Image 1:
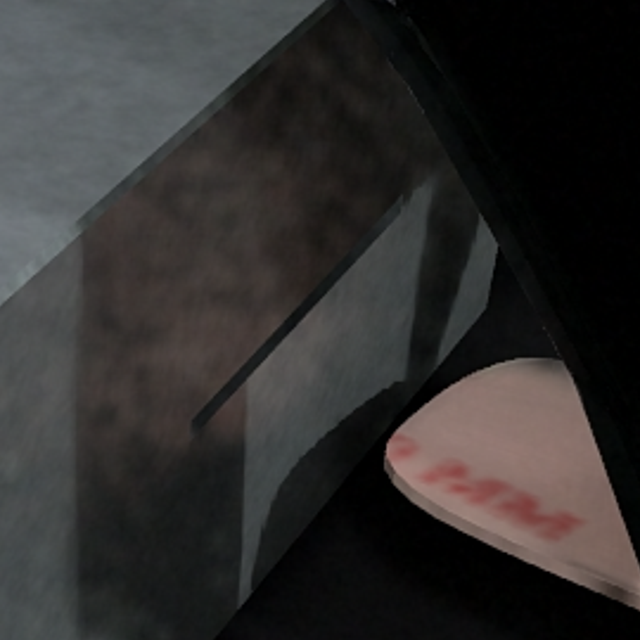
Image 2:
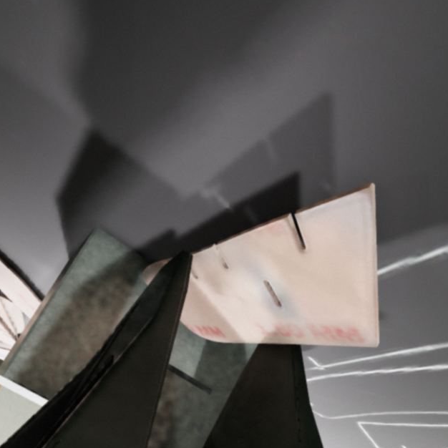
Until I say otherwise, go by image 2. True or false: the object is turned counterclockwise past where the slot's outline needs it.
False
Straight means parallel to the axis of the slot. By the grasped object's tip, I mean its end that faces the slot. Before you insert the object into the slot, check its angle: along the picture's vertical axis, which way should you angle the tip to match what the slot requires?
Down
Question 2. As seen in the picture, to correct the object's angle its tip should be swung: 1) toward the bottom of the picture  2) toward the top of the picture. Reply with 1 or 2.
1
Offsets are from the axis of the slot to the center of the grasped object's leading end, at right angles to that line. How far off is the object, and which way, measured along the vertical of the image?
23.0 mm toward the top
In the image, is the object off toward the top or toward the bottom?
Top
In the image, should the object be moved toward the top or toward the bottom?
Bottom
